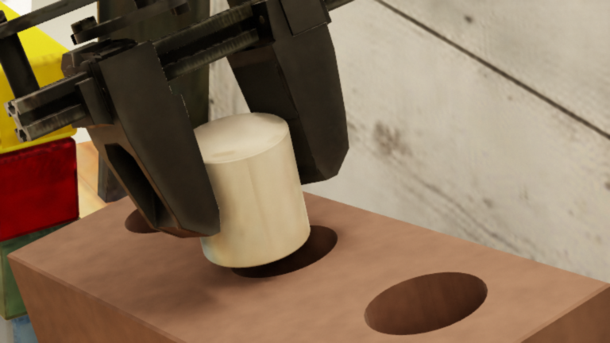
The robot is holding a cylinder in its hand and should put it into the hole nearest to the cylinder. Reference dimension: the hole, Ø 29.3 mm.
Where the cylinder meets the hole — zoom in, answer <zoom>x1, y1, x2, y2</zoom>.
<zoom>120, 53, 410, 343</zoom>
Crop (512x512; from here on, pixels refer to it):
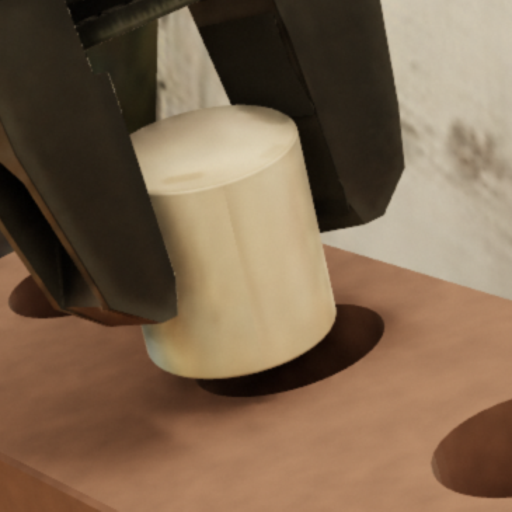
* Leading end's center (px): (242,331)
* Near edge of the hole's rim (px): (301,387)
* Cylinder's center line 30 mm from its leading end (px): (199,148)
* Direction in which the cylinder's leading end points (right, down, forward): [0.19, 0.89, 0.42]
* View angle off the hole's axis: 67.0°
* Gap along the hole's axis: 6 mm
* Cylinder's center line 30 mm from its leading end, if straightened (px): (185,145)
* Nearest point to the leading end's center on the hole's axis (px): (278,314)
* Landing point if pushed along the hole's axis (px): (252,366)
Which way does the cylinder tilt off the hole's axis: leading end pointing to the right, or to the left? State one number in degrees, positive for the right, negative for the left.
-3.5
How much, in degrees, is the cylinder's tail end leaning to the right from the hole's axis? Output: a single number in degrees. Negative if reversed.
3.5
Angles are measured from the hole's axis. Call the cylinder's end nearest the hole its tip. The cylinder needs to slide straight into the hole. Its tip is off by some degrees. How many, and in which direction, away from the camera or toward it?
4.7 degrees, away from the camera.
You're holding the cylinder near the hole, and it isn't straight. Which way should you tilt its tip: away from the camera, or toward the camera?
toward
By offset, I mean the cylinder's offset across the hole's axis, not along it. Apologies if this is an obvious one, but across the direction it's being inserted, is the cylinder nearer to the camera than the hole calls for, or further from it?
nearer
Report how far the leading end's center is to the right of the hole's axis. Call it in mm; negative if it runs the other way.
-6
